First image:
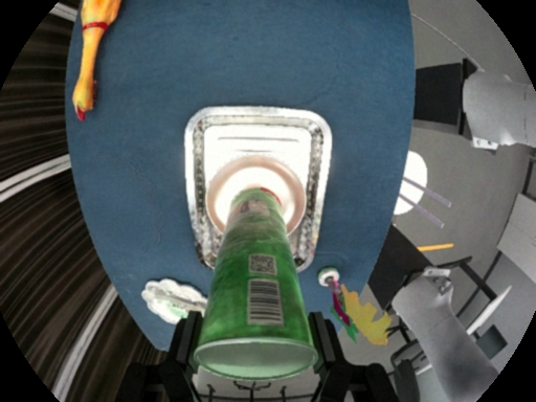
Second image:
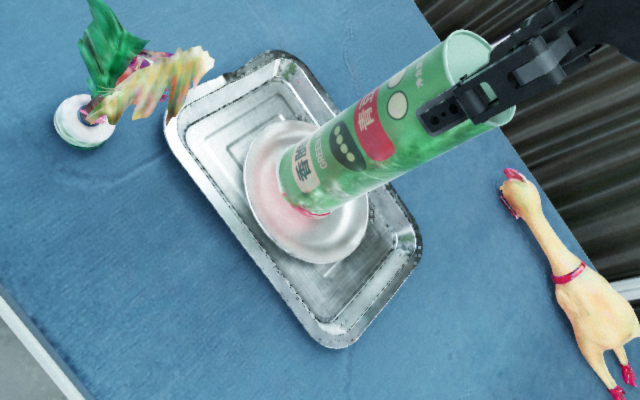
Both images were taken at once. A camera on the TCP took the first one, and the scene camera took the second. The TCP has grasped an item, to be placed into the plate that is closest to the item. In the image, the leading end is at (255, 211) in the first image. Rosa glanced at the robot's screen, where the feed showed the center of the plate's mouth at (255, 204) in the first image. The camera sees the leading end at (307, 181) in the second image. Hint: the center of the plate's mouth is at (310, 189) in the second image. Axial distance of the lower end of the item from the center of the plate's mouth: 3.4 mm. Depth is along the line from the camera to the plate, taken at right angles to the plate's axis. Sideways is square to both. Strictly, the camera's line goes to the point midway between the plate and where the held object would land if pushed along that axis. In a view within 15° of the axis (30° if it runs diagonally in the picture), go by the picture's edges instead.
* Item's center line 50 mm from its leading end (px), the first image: (255, 230)
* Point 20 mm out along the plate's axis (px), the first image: (255, 211)
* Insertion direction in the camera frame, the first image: [-0.05, -0.40, 0.92]
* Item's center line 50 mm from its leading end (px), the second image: (341, 160)
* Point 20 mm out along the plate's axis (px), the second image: (323, 181)
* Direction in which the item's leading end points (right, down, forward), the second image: [-0.59, 0.32, 0.74]
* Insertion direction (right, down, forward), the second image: [-0.58, 0.33, 0.74]
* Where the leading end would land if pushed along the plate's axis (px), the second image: (305, 182)
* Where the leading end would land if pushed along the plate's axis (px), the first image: (256, 209)

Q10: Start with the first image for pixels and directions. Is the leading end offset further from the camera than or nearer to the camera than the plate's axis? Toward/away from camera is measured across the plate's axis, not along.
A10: Further
